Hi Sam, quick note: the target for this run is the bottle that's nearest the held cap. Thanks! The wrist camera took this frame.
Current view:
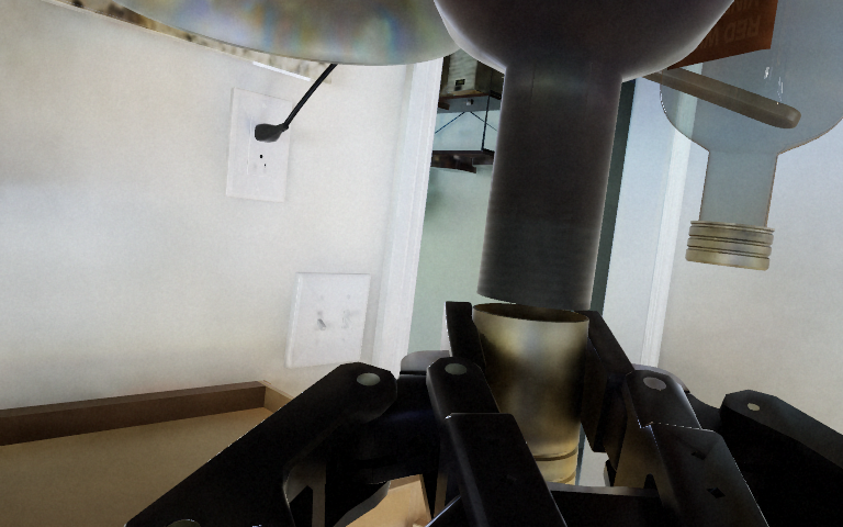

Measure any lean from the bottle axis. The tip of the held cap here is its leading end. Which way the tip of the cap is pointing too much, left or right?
It points too much to the left.

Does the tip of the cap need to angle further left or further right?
Further right

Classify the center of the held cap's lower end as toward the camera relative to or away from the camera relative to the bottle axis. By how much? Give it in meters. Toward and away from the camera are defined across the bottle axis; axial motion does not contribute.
Unclear from this view: somewhere between 0.002 m toward and 0.010 m away. A closer look or another angle would help.
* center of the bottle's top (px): (532, 299)
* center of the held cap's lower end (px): (530, 311)
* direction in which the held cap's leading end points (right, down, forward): [0.08, -0.99, -0.06]
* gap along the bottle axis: 0.003 m
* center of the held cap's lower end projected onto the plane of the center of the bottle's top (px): (531, 298)
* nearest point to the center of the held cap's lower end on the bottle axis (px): (530, 312)
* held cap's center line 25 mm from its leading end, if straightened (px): (517, 404)
